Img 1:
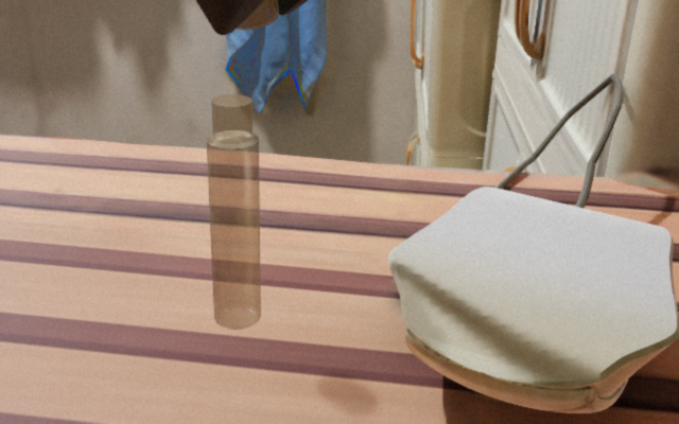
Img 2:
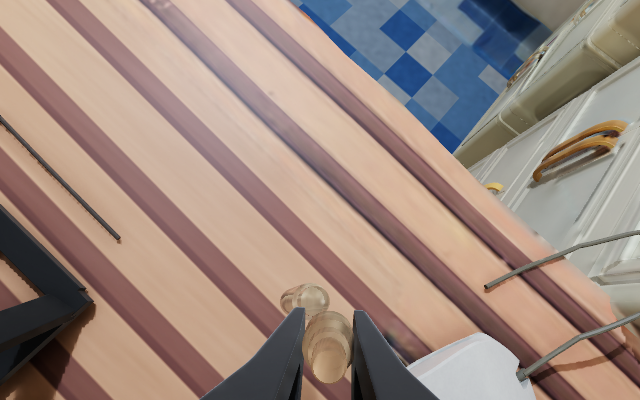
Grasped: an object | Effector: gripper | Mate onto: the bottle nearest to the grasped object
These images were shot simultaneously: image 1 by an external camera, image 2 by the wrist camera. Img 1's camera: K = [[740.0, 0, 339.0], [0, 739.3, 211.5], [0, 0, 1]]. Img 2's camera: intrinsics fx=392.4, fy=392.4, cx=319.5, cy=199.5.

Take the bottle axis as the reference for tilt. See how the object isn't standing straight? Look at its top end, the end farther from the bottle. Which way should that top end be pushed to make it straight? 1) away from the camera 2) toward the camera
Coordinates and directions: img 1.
1
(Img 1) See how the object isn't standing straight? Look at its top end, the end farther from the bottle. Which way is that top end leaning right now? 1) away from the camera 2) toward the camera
2
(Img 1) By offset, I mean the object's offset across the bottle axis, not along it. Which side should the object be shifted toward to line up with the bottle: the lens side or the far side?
the far side
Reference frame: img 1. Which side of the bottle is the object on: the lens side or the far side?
the lens side
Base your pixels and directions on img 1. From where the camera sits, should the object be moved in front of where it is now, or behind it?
behind
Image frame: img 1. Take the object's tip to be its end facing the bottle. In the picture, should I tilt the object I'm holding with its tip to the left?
Yes
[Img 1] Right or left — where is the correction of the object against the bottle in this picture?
Left
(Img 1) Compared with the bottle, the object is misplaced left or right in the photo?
Right
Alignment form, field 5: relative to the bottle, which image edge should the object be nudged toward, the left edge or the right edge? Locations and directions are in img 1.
Left edge
